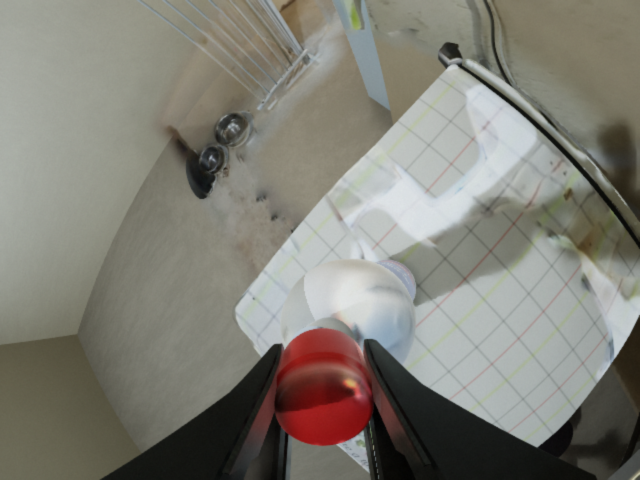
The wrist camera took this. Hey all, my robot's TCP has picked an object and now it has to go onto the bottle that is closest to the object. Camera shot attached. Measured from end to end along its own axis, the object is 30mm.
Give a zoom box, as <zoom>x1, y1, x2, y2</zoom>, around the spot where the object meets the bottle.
<zoom>230, 270, 420, 460</zoom>
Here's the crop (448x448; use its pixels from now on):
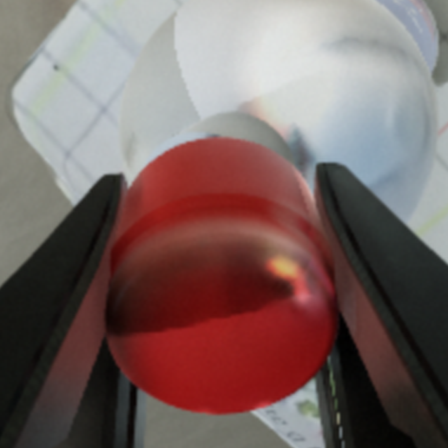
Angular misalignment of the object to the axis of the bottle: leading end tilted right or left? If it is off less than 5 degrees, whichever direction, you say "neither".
Left
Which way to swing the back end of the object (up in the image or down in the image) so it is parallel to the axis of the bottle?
Up
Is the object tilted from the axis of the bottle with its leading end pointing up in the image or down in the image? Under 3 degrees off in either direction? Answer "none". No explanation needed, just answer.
Up
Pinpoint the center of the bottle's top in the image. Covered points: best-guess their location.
(203, 198)
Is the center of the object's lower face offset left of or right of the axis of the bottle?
Right
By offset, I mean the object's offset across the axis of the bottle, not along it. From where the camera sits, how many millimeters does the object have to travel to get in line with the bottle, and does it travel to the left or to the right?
5.8 mm, to the left
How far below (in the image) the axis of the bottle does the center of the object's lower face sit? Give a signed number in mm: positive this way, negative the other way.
0.3
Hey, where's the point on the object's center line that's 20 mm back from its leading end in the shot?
(221, 292)
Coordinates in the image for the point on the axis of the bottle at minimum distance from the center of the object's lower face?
(182, 216)
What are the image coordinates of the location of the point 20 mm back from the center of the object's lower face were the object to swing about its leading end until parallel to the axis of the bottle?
(162, 277)
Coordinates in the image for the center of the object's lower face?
(219, 222)
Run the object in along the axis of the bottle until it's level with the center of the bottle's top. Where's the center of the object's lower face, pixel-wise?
(238, 203)
